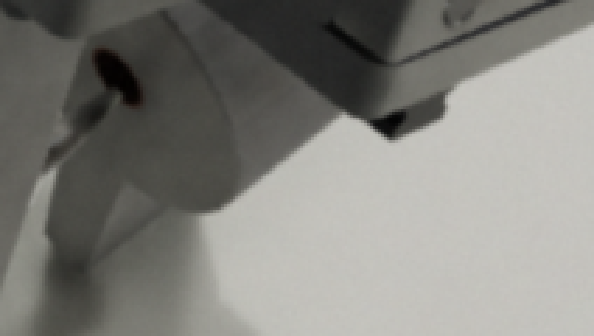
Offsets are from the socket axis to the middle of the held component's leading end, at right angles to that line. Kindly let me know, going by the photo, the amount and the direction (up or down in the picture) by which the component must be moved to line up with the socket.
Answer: Up, 1.3 mm
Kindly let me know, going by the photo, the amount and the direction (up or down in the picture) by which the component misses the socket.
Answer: Down, 1.3 mm
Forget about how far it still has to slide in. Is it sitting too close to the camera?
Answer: No
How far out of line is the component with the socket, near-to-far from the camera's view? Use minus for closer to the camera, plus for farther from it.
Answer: +1.3 mm
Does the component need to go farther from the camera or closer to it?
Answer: Closer to the camera, by 1.3 mm.
